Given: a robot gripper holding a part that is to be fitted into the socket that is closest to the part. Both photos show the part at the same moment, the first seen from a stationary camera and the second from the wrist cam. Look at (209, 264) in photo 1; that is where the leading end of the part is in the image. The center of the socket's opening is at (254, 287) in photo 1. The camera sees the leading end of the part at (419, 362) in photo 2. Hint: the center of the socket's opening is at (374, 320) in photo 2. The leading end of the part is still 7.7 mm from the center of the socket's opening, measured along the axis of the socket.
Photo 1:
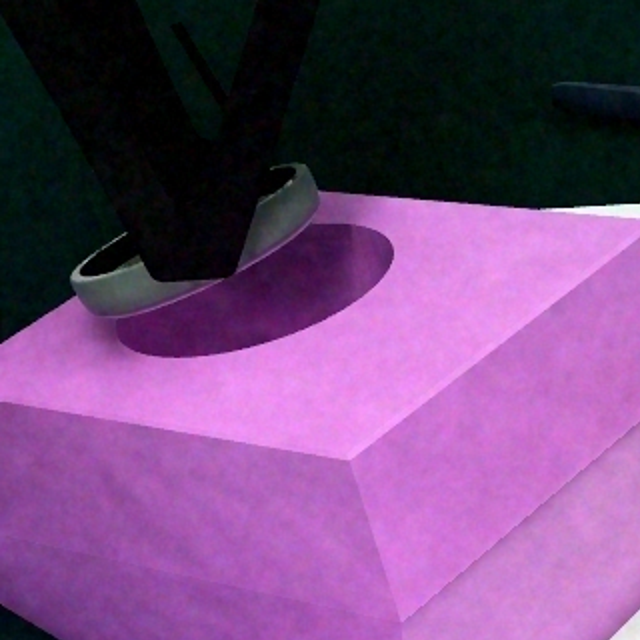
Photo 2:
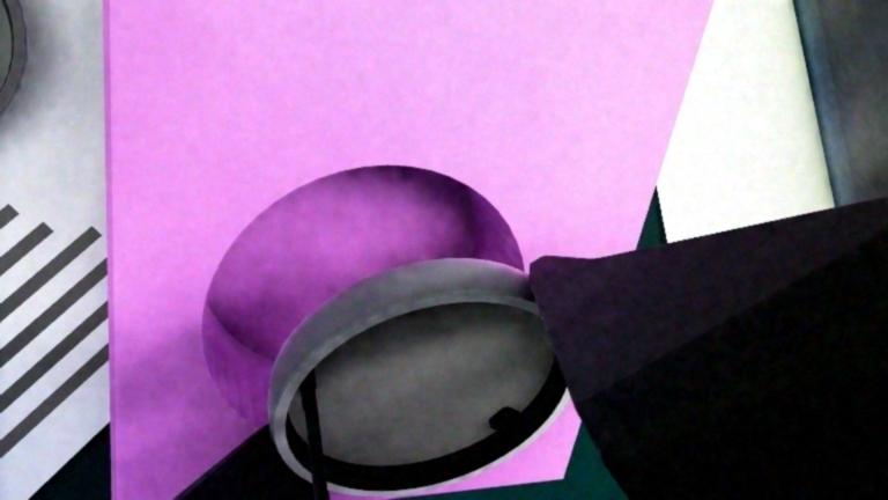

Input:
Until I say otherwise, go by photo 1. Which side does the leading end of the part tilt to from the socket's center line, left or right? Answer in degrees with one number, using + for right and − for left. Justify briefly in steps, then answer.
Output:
Leading end at (209, 264)
30 mm back along its center line: (136, 118)
If it were straight, that would be at (160, 116)
The difference has a component of 24.0 px left
At about 5.58 px/mm, that's 24.0 / 5.58 = 4.3 mm
Its tail end leans asin(4.3 / 30) = 8° that way, so its leading end points right
Final answer: 8
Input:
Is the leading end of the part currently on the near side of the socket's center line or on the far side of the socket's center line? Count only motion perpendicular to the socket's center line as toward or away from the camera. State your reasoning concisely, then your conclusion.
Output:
Photo 1: leading end at (209, 264), socket at (254, 287)
Photo 2: leading end at (419, 362), socket at (374, 320)
Let g be the gap along the axis, d the offset away from photo 1's camera, and s the offset to the right in photo 1
s ≈ -6.5 mm
In photo 1 it looks 6.7 mm out along the axis: 0.93 g + 0.37 d = 6.7
In photo 2 it looks 3.7 mm across the axis (right is positive): -0.92 d - 0.39 s = 3.7
Solving: g = 7.7 mm, d = -1.3 mm
Final answer: near side
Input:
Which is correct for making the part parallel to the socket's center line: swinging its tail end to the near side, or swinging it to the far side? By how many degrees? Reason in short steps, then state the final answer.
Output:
If it were straight, the part would be seen about 69° from end-on
It's seen about 80° from end-on
Its tail end leans 80 - 69 = 11° to the far side, so its leading end points to the near side
Final answer: near side, 11°
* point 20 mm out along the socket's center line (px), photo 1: (223, 191)
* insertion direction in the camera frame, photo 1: [0.23, 0.87, 0.43]
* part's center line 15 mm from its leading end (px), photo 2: (444, 440)
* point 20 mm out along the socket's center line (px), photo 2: (409, 395)
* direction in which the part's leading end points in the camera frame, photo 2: [-0.26, -0.64, 0.72]
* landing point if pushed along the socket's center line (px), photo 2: (406, 335)
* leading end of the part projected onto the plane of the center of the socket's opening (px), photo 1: (222, 300)
